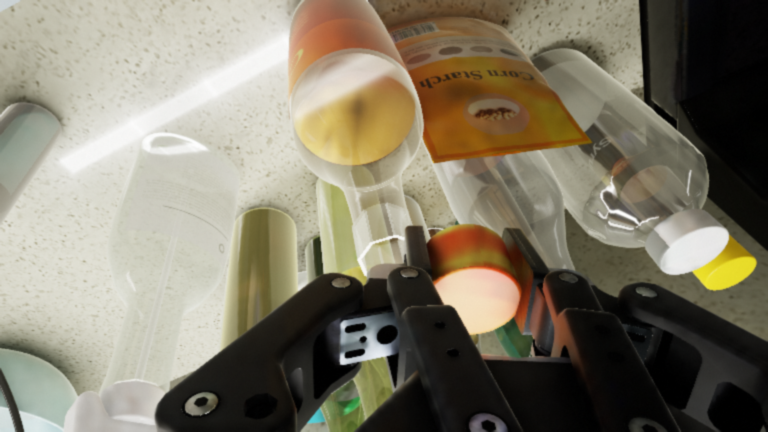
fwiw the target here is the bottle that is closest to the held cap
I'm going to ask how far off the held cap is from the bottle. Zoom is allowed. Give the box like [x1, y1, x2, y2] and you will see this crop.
[350, 120, 650, 420]
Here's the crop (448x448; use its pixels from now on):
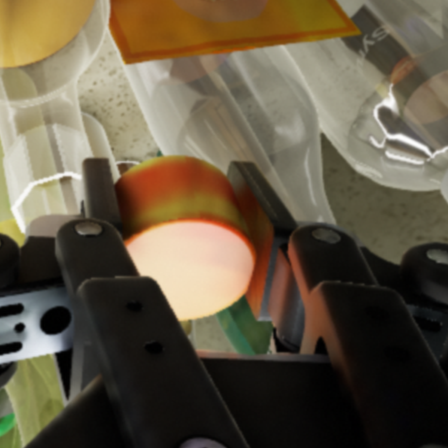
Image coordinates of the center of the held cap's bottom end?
(169, 204)
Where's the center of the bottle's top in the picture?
(60, 207)
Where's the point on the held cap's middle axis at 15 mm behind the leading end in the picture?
(178, 248)
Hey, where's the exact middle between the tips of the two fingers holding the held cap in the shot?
(164, 194)
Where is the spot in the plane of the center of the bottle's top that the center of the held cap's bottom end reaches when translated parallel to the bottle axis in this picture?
(155, 170)
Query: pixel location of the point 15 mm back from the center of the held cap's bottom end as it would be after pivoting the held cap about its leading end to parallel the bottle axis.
(189, 252)
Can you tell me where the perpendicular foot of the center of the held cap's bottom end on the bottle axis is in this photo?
(69, 242)
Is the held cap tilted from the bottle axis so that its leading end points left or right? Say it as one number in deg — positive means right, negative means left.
8
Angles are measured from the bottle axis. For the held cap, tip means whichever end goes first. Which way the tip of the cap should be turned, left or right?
It should be turned to the left.
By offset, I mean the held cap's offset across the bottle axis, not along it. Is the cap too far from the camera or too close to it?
Too close to the camera, by 2.4 mm.
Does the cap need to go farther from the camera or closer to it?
Farther from the camera, by 2.4 mm.
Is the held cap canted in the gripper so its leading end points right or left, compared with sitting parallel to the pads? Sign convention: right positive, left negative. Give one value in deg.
0
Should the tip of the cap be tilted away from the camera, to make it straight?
No
